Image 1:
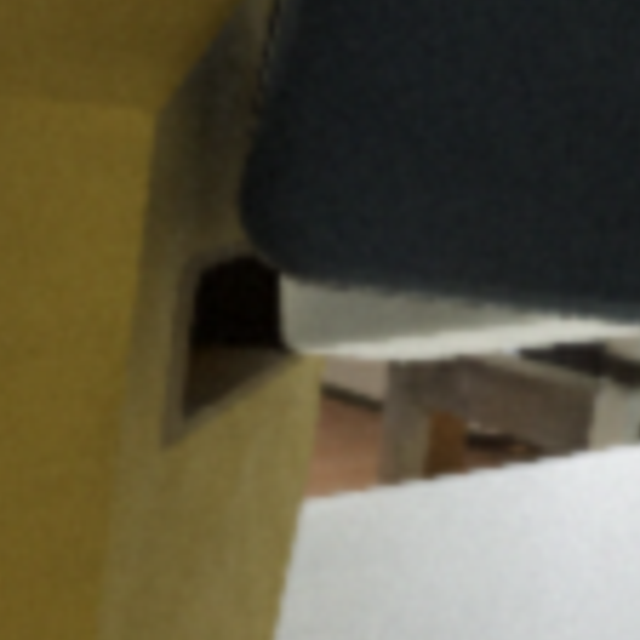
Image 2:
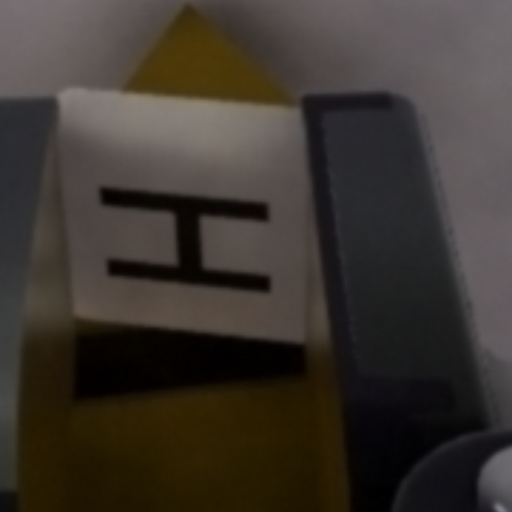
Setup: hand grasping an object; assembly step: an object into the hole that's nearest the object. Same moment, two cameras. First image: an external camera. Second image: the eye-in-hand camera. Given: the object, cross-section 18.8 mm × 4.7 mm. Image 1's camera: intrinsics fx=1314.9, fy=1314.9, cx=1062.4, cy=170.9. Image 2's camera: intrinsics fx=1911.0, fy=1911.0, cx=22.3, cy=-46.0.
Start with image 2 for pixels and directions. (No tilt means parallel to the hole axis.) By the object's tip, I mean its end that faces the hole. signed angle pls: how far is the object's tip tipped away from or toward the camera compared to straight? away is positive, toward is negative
+13°

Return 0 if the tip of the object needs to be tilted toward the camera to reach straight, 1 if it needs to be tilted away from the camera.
0

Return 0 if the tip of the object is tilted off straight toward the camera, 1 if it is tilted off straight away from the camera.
1

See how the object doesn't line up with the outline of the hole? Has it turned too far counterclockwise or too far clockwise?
clockwise

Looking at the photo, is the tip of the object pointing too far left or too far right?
It's pointing too far left.

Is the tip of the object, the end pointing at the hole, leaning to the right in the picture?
No

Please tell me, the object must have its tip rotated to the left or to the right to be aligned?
To the right.

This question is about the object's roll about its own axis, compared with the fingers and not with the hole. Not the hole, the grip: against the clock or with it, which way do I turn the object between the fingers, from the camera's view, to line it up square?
against

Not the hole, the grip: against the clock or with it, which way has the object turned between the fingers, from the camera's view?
with

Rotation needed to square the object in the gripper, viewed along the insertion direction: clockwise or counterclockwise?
Counterclockwise
